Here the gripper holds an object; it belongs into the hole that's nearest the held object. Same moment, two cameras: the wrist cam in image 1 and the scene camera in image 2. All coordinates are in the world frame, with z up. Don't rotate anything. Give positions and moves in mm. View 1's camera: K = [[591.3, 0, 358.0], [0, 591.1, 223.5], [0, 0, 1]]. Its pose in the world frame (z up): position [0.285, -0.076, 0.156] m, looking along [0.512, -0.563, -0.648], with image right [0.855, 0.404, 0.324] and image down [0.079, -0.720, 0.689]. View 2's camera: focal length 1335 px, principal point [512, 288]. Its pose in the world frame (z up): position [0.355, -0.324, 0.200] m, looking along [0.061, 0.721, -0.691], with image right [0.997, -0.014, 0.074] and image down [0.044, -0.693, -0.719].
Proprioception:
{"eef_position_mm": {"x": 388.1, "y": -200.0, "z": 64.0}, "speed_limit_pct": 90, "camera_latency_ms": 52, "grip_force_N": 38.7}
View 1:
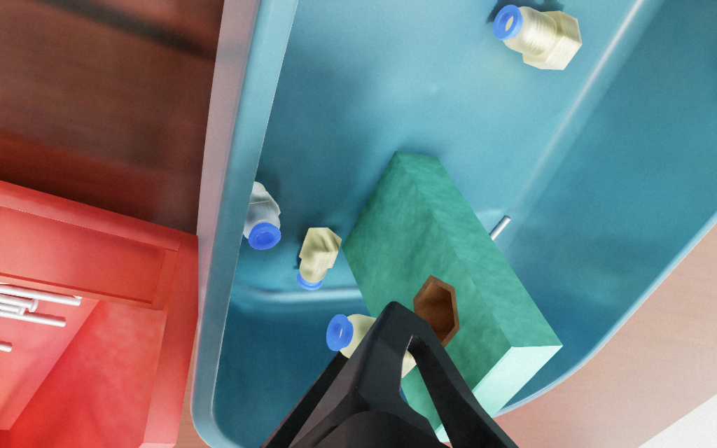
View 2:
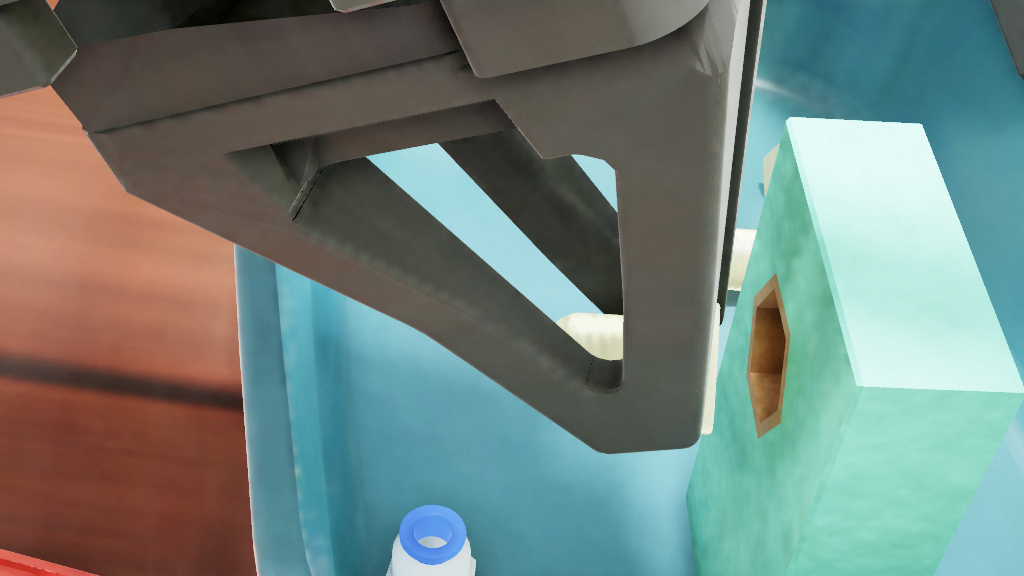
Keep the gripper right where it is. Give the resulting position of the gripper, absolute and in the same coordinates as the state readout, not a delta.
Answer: {"x": 388.1, "y": -200.0, "z": 64.0}
